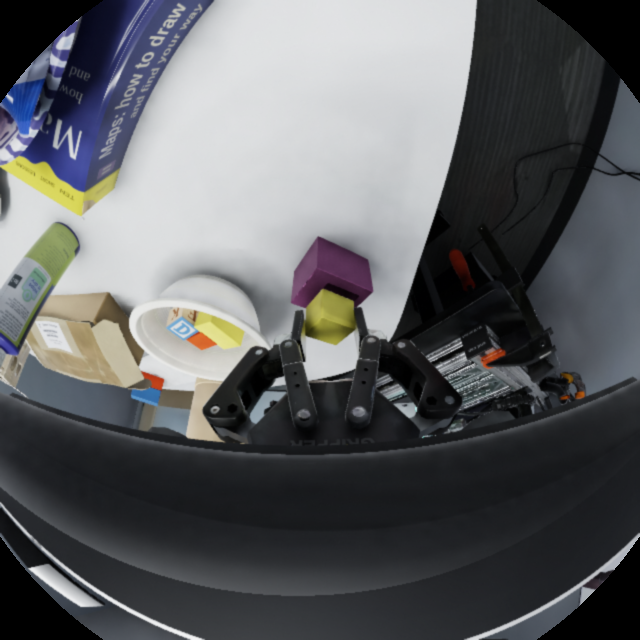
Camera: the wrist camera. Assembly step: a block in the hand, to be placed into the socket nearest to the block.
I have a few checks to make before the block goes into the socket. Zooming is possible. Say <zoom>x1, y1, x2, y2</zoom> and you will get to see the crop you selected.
<zoom>260, 260, 380, 380</zoom>
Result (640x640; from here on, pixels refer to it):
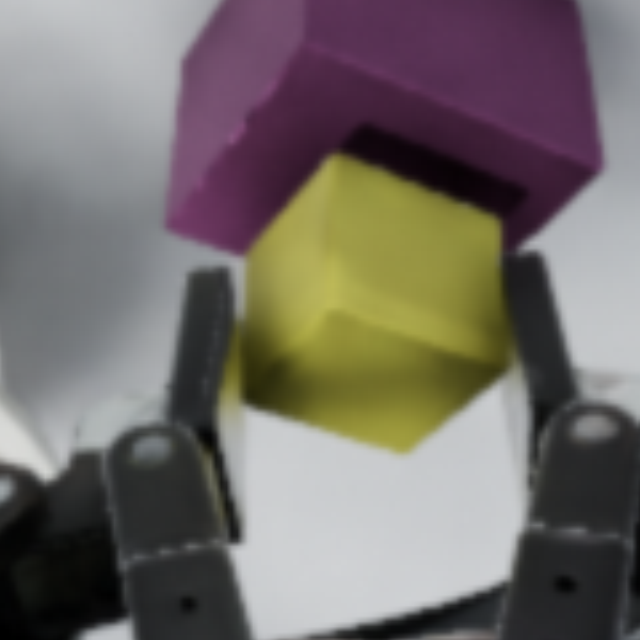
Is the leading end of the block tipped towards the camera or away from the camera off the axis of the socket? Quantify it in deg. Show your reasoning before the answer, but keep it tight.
Leading end at [371, 233]
20 mm back along its center line: [371, 343]
If it were straight, that would be at [373, 343]
The difference has a component of 0.6 px away from the camera
At about 4.09 px/mm, that's 0.6 / 4.09 = 0.1 mm
Its tail end leans asin(0.1 / 20) = 0° that way
Answer: 0°
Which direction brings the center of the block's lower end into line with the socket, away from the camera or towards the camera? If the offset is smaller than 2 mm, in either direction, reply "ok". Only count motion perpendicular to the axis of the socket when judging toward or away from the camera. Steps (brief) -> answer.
Leading end at [371, 233], socket at [398, 212]
Gap along the axis ≈ 7.1 mm
Pushed straight in, it lands at [371, 197]
Its miss has a component of 15.1 px towards the camera
Scale that way ≈ 4.25 px/mm
Offset = 15.1 / 4.25 = 3.6 mm
Answer: Away
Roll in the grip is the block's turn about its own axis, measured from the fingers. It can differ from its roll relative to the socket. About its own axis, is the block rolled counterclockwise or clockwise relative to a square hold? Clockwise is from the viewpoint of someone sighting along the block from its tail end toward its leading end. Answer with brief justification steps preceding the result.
Across its leading end, its midline runs from [286, 200] to [452, 264]
Square in the fingers, that would run from [275, 235] to [468, 231]
So it's rolled about 34° clockwise
Answer: Clockwise
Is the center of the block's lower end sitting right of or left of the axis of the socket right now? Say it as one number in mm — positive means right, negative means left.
-4.1
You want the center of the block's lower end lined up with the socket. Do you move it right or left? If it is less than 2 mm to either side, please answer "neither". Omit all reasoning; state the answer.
Right
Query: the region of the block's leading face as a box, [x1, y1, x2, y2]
[243, 145, 504, 309]
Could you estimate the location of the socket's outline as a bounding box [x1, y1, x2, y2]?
[267, 120, 533, 291]
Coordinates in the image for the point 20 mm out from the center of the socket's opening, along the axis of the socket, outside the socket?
[401, 316]
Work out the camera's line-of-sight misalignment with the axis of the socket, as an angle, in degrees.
50°
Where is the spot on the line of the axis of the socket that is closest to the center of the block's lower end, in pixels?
[399, 247]
